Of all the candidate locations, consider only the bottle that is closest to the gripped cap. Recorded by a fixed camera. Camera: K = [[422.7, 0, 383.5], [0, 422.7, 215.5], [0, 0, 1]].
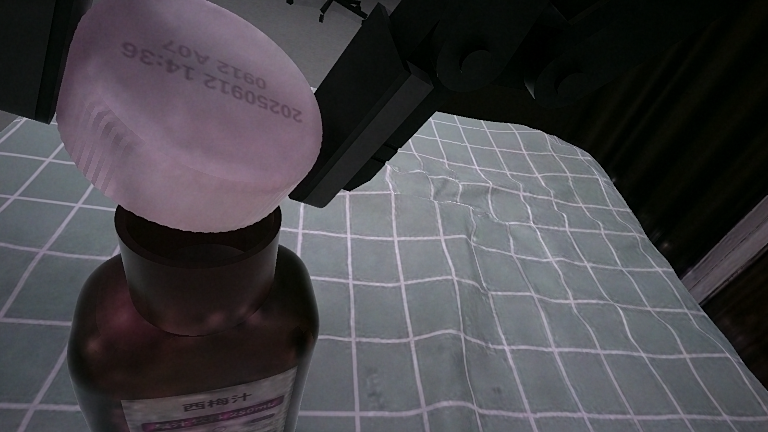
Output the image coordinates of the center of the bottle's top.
[203, 212]
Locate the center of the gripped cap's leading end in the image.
[191, 135]
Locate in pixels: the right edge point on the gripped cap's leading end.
[289, 159]
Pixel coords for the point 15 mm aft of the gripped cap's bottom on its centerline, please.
[221, 84]
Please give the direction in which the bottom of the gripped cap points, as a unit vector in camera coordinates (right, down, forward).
[-0.62, 0.46, 0.64]
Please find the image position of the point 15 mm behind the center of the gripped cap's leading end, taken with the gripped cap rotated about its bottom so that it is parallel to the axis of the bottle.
[188, 59]
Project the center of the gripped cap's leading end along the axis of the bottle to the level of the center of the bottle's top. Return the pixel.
[195, 217]
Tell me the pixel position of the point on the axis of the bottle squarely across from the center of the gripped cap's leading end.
[202, 131]
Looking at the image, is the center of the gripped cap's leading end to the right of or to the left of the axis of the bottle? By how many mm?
left, 1.9 mm
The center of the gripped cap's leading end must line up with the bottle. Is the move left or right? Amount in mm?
right, 1.9 mm
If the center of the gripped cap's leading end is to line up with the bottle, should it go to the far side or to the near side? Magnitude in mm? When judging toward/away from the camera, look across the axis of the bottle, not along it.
far side, 1.8 mm
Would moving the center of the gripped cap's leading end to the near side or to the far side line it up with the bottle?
far side
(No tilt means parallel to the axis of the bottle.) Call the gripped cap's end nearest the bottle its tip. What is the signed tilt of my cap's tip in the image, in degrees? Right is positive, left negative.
-19°
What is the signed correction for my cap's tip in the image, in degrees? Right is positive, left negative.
19°
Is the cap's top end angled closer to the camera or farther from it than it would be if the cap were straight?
It's angled closer to the camera.
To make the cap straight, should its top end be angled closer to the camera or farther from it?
It should be angled farther from the camera.
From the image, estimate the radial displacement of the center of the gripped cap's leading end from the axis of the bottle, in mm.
2.6 mm
